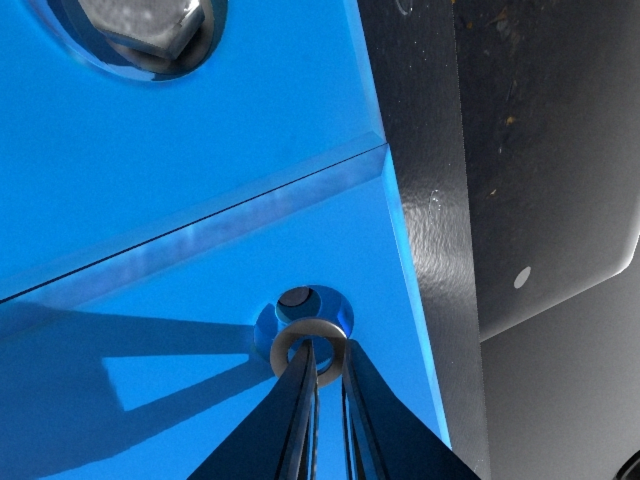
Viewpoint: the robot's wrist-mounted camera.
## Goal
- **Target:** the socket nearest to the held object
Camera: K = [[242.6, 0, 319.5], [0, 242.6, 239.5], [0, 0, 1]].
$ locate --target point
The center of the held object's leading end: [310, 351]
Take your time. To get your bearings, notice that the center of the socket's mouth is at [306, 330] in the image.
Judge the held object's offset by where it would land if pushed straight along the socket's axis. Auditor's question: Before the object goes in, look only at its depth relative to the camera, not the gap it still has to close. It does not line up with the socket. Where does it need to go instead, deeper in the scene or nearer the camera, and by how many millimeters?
Nearer the camera, 6 mm
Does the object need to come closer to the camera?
Yes.
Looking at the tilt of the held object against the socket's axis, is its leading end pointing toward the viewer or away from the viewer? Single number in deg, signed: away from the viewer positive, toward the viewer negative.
10
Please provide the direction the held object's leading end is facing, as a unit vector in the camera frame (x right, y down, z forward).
[-0.11, -0.20, 0.97]
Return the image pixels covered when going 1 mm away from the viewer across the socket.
2.0
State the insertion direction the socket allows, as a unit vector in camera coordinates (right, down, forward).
[-0.26, -0.34, 0.90]
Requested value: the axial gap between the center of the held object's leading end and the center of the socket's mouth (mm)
6 mm
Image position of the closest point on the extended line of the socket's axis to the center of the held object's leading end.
[309, 340]
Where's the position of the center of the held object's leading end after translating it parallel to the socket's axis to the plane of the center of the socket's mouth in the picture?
[307, 341]
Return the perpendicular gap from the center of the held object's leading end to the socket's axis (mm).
6 mm
